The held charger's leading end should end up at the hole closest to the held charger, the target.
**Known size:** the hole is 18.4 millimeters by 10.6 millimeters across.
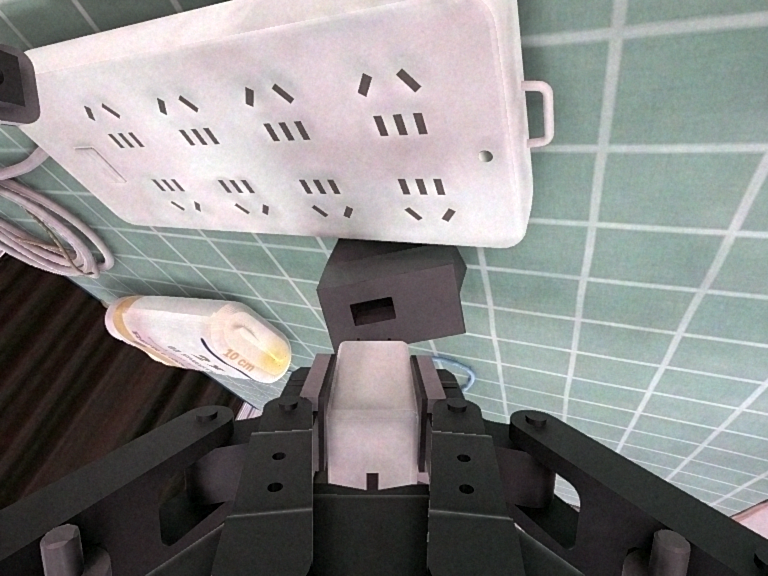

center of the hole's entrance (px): (373, 311)
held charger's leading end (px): (373, 344)
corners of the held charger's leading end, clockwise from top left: (356, 337), (391, 337), (390, 351), (356, 352)
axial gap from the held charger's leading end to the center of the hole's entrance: 11 mm
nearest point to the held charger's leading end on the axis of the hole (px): (372, 322)
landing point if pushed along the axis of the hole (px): (374, 332)

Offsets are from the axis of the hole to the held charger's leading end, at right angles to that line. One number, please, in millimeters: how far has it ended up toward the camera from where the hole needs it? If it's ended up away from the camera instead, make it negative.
-10 mm

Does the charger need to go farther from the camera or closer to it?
Closer to the camera, by 10 mm.

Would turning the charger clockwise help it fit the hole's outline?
No.

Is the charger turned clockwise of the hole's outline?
Yes.

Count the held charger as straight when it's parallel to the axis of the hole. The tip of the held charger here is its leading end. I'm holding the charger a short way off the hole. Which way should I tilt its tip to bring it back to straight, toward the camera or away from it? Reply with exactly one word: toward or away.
toward

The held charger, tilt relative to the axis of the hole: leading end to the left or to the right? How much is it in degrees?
left, 1 degree

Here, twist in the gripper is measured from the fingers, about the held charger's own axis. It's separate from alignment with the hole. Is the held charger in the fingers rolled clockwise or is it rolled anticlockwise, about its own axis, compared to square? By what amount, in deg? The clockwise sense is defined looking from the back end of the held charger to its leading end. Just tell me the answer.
anticlockwise, 1 degree
